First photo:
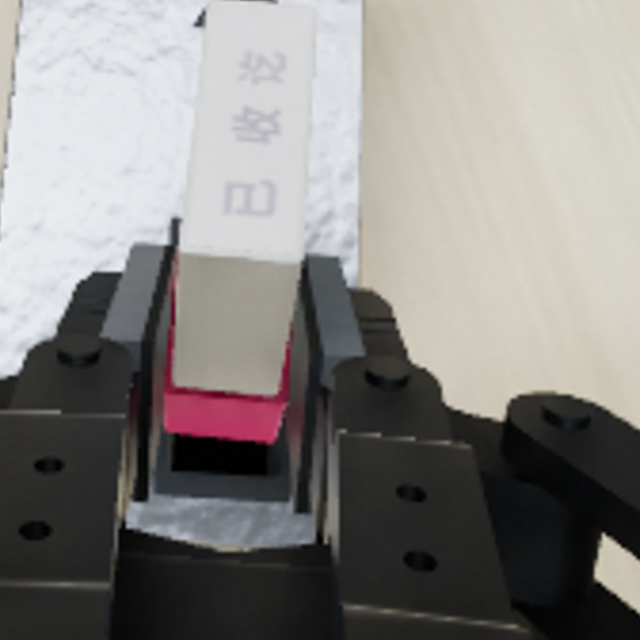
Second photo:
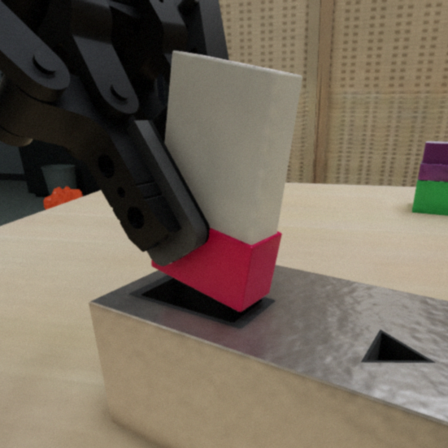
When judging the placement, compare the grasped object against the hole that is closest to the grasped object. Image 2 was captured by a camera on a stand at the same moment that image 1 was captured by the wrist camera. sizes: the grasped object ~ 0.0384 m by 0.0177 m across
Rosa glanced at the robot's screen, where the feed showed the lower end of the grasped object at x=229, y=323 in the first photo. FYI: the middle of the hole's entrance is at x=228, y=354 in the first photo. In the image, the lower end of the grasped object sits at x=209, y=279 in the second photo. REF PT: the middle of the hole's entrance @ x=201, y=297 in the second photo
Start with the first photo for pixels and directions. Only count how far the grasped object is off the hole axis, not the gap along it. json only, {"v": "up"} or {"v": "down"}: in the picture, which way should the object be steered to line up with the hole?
{"v": "down"}

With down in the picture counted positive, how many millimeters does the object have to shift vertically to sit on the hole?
4.1 mm

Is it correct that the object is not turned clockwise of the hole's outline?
No

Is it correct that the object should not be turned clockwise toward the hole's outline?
Yes

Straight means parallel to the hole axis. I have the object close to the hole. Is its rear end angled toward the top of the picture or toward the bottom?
Top

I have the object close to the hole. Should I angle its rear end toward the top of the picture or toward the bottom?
Bottom
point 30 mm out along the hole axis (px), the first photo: x=233, y=326
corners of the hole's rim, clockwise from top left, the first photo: x=179, y=238, x=287, y=244, x=280, y=477, x=165, y=471
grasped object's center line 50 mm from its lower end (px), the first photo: x=245, y=183
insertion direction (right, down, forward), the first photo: [0.01, 0.26, 0.97]
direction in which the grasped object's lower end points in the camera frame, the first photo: [0.00, 0.44, 0.90]
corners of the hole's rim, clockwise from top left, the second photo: x=139, y=294, x=175, y=276, x=263, y=299, x=233, y=323
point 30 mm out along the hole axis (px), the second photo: x=196, y=213
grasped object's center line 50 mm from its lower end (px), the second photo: x=228, y=124
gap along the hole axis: 7.7 mm
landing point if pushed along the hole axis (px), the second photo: x=210, y=299
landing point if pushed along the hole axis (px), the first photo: x=228, y=330

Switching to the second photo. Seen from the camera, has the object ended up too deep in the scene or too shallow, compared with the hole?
Too shallow

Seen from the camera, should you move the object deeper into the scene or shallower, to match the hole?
Deeper
